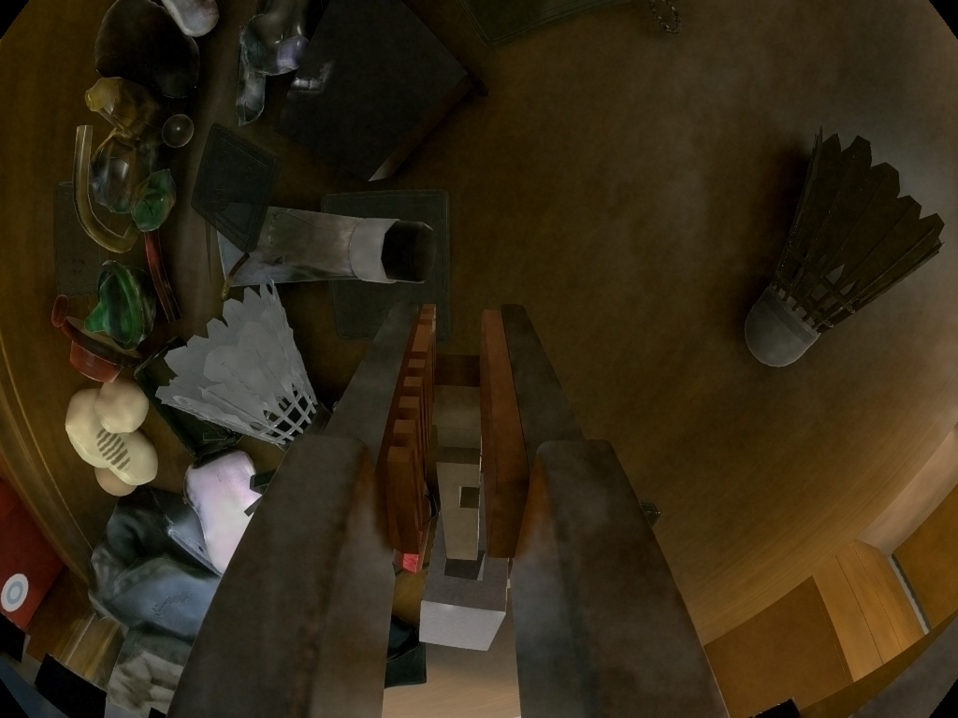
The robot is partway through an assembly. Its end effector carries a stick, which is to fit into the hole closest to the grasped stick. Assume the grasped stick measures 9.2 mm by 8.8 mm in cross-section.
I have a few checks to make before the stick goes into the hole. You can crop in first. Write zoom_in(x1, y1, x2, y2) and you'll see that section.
zoom_in(330, 410, 560, 640)
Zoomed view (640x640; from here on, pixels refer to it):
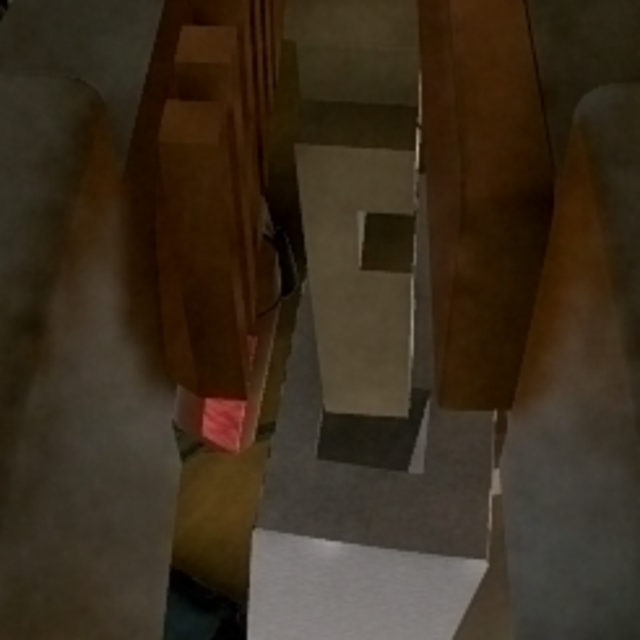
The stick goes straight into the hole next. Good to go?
Not yet. Tilt the stick's back end 5.4° to the right and 9.3° away from the viewer, pivoting on its leading end. Turn it 2.4° clockwise, as seen from its back end. Move the stick 7 mm away from the viewer. Then slide it straight in.
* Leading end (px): (369, 380)
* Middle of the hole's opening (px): (373, 423)
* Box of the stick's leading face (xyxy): [325, 344, 412, 417]
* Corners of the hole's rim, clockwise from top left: (327, 374), (430, 389), (422, 474), (313, 458)
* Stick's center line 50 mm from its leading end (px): (360, 108)
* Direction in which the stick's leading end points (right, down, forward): [-0.02, 0.79, 0.61]
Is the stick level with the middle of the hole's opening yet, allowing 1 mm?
No
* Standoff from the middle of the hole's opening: 20 mm
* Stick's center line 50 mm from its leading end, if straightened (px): (434, 48)
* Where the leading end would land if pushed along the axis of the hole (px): (353, 462)
